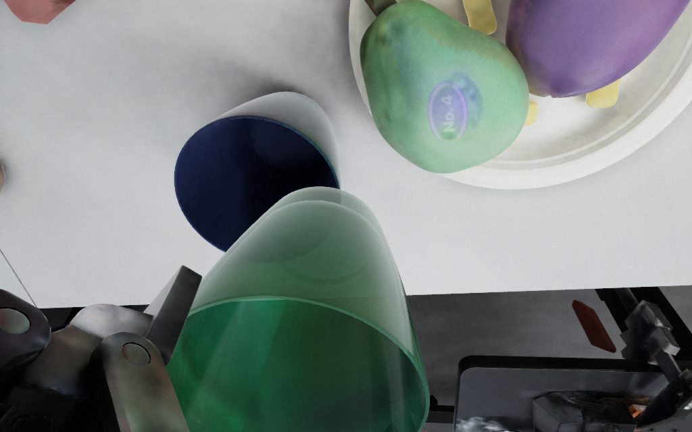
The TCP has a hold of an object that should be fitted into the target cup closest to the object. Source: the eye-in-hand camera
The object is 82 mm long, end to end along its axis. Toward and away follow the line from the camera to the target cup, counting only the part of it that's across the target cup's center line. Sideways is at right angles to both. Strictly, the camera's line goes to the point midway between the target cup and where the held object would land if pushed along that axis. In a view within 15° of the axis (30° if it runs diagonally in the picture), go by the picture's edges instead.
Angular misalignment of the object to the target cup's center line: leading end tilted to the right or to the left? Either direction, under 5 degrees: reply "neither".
neither
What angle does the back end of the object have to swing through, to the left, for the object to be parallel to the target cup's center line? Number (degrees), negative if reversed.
1.4
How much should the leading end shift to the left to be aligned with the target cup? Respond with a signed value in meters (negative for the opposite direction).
0.0337
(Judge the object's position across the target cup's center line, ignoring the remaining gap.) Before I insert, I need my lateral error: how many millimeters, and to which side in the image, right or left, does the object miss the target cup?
33.7 mm, right
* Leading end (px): [323, 237]
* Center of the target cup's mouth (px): [257, 195]
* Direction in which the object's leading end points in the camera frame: [0.07, -0.53, 0.85]
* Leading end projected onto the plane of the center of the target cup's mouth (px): [329, 211]
